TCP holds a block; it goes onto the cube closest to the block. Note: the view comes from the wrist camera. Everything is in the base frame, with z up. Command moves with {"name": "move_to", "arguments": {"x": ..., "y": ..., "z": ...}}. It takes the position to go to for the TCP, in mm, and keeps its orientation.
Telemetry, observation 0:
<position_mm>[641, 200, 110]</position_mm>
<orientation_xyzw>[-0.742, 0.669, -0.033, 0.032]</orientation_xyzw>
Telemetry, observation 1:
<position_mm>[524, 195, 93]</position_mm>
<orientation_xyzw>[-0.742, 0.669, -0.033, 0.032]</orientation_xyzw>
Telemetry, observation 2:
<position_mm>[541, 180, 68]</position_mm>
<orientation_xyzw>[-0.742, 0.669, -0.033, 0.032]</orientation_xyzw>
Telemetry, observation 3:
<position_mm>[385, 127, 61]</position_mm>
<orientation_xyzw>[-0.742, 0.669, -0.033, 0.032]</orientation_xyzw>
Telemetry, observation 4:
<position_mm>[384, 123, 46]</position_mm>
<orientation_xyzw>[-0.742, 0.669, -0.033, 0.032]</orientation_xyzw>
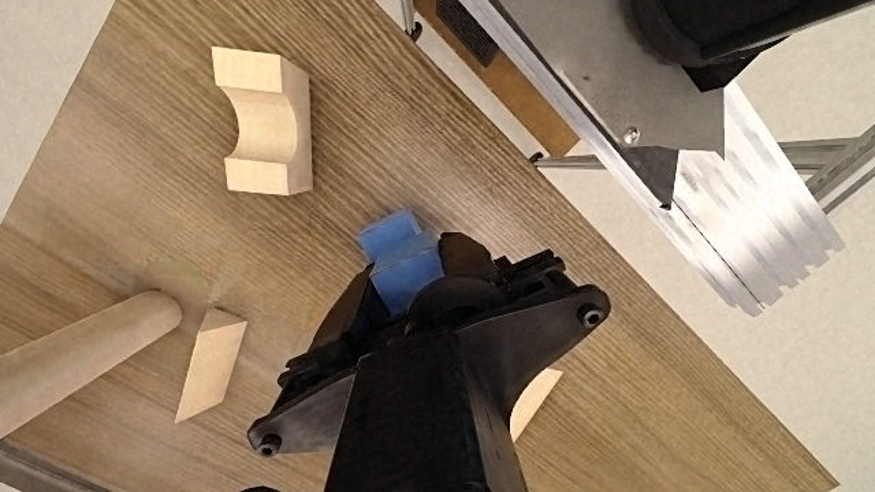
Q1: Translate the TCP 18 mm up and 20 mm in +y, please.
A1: {"name": "move_to", "arguments": {"x": 384, "y": 143, "z": 64}}
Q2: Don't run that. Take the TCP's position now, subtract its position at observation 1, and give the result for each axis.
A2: [-140, -72, -47]
